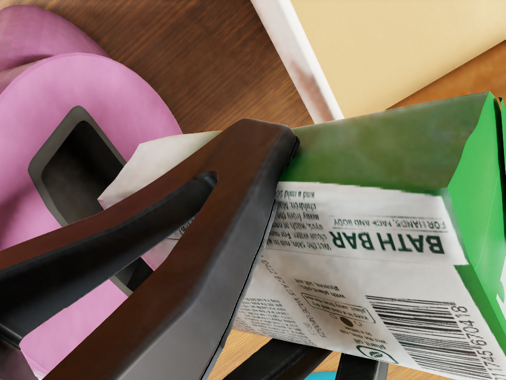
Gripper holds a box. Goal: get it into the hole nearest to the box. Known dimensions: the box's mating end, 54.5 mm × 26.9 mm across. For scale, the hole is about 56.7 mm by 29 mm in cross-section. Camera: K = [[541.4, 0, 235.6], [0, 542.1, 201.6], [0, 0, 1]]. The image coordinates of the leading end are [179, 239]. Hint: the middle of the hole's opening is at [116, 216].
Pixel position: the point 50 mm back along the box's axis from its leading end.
[334, 249]
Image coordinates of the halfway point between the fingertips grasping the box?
[332, 226]
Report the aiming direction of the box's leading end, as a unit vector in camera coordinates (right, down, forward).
[-0.72, 0.01, 0.70]
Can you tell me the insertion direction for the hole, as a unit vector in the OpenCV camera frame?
[-0.87, 0.07, 0.49]
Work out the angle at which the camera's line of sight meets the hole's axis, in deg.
48.1°
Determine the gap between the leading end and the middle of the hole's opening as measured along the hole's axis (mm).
25.0 mm
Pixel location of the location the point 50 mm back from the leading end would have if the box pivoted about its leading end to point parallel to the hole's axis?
[359, 230]
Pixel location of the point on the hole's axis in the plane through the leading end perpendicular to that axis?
[184, 211]
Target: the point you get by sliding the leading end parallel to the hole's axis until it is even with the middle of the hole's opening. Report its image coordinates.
[110, 242]
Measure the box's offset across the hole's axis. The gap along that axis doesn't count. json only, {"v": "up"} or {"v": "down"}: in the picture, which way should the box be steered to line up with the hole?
{"v": "up"}
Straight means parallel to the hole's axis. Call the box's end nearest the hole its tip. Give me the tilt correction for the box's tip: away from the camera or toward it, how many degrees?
Toward the camera, 14.9°
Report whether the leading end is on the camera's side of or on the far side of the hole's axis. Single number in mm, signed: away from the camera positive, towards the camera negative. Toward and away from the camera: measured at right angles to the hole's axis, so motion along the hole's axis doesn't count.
-3.1
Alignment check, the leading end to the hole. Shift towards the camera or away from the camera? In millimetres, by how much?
Away, 3.1 mm
